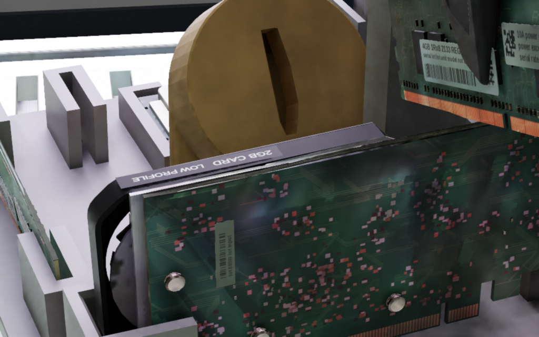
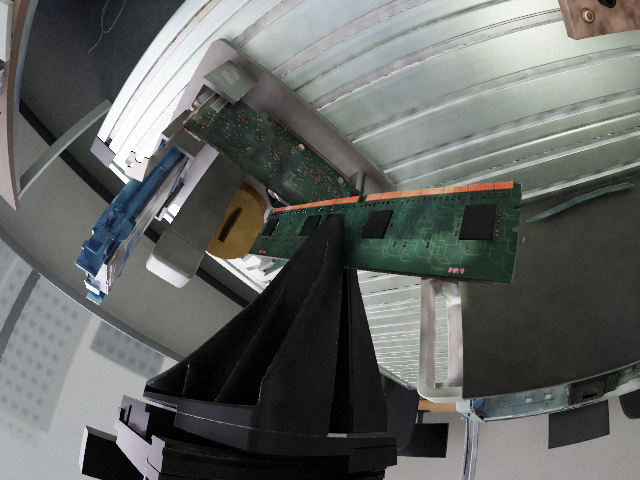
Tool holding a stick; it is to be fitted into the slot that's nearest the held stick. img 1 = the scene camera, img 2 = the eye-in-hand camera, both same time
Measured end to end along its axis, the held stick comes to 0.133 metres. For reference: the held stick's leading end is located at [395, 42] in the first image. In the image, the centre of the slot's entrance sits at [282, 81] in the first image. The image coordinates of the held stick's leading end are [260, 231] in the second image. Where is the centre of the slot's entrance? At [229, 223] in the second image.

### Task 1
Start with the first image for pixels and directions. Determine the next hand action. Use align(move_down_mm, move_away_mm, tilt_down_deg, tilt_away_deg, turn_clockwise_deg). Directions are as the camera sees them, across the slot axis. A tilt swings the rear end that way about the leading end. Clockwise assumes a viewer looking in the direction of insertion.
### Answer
align(-0.3, 3.2, -9, 9, 0)
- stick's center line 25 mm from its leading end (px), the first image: [427, 46]
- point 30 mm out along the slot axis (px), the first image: [315, 69]
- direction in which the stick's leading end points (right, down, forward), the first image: [-0.23, -0.13, 0.96]
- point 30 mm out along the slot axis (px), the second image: [235, 224]
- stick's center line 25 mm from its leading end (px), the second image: [283, 231]
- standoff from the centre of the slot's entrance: 96.4 mm
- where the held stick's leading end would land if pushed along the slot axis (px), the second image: [233, 224]
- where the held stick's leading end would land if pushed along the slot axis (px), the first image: [274, 85]
